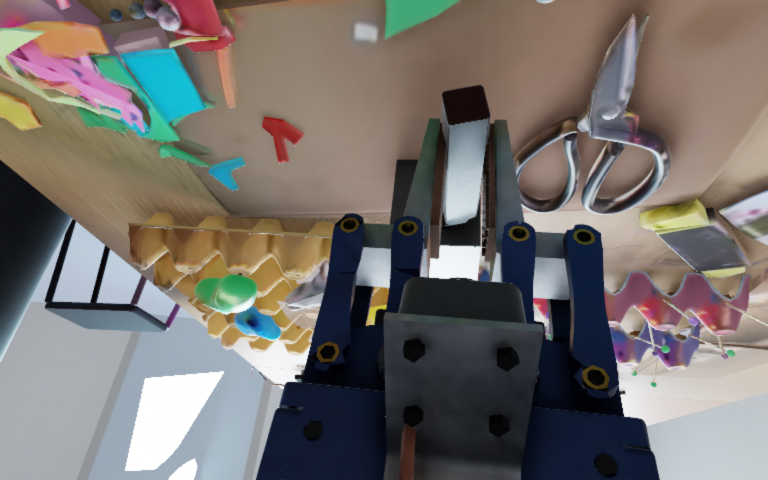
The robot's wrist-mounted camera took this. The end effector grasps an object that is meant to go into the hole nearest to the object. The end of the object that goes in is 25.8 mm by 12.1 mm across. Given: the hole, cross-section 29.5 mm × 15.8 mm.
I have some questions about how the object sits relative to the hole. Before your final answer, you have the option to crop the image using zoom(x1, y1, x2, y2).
zoom(340, 90, 530, 280)
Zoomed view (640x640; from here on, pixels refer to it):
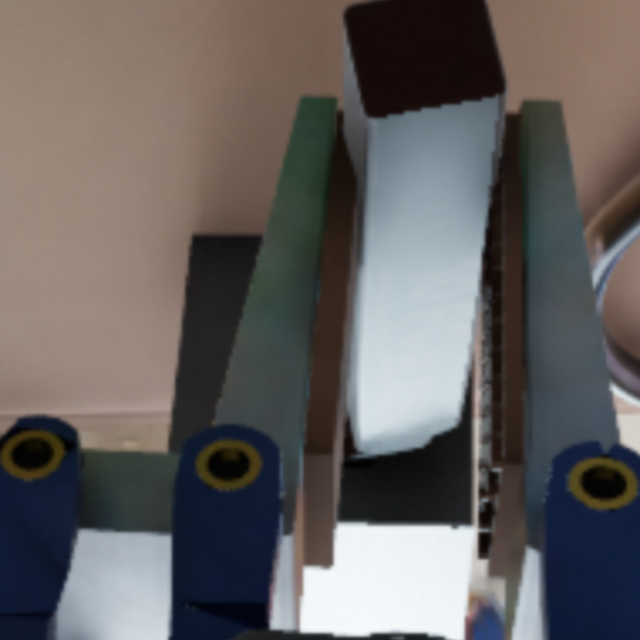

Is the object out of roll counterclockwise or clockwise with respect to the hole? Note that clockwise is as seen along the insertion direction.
Counterclockwise

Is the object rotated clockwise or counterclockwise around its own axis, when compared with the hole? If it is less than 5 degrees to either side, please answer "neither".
Counterclockwise

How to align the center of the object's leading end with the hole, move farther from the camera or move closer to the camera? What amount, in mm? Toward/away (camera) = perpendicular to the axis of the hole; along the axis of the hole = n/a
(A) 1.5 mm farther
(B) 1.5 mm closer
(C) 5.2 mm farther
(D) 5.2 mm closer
A

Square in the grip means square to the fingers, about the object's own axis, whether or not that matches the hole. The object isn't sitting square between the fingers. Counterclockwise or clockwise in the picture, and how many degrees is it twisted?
Counterclockwise, 14.8°

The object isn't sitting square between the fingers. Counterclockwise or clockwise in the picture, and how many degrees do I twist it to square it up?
Clockwise, 14.8°

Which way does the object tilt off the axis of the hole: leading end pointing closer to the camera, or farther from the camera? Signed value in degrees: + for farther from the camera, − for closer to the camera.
16.7

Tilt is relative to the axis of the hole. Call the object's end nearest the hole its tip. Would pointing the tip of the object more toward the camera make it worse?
No
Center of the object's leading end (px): (380, 424)
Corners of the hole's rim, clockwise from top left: (217, 393), (378, 395), (375, 469), (210, 466)
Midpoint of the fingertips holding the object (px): (423, 187)
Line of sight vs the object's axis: 16.3 degrees
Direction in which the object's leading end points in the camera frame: [0.13, 0.23, 0.96]
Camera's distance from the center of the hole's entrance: 29.0 cm
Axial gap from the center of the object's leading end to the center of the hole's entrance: 3.0 mm
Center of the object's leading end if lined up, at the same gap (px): (294, 421)
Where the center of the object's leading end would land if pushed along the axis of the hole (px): (380, 433)
